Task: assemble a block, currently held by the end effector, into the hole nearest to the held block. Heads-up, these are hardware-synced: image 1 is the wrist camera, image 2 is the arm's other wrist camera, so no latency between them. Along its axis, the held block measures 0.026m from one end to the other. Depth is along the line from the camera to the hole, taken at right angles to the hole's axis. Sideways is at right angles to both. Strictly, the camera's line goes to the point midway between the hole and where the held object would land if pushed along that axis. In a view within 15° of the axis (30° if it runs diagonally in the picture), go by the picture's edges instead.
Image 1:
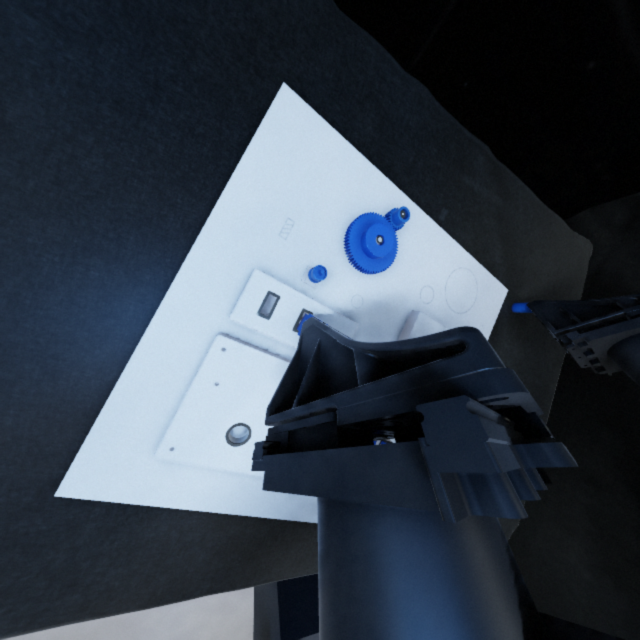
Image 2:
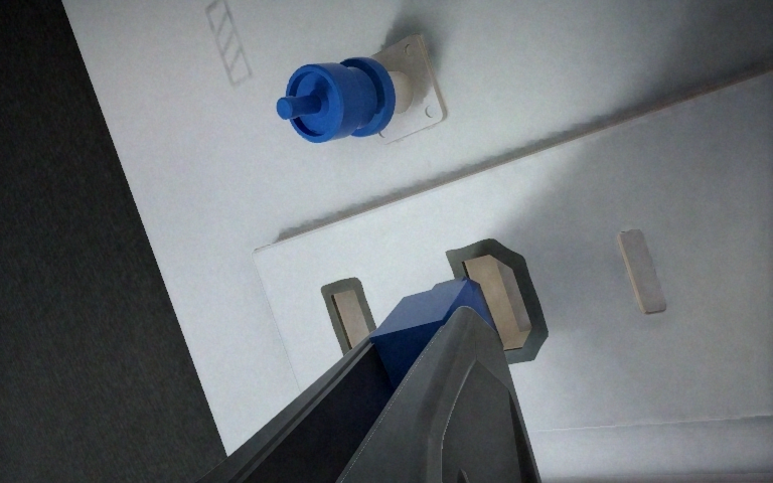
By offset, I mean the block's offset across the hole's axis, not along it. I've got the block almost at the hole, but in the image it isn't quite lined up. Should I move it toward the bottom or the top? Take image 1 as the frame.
bottom

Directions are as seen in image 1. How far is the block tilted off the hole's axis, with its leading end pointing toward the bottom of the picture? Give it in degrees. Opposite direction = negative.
-14

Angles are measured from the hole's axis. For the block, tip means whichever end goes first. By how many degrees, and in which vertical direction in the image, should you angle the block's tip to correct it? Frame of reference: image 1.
14° down

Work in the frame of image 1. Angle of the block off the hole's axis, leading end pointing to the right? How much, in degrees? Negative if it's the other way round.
-9

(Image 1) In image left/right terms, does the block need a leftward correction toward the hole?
No

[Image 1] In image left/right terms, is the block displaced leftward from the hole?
Yes
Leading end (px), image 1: [304, 322]
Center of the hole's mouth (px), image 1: [304, 322]
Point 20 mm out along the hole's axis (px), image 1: [309, 324]
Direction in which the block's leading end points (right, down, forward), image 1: [-0.45, -0.31, 0.84]
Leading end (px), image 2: [471, 320]
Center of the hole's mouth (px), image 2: [499, 303]
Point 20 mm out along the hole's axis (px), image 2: [442, 341]
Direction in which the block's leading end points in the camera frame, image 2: [0.33, -0.31, 0.89]
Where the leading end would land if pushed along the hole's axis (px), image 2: [490, 307]
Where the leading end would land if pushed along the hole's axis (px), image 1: [302, 322]
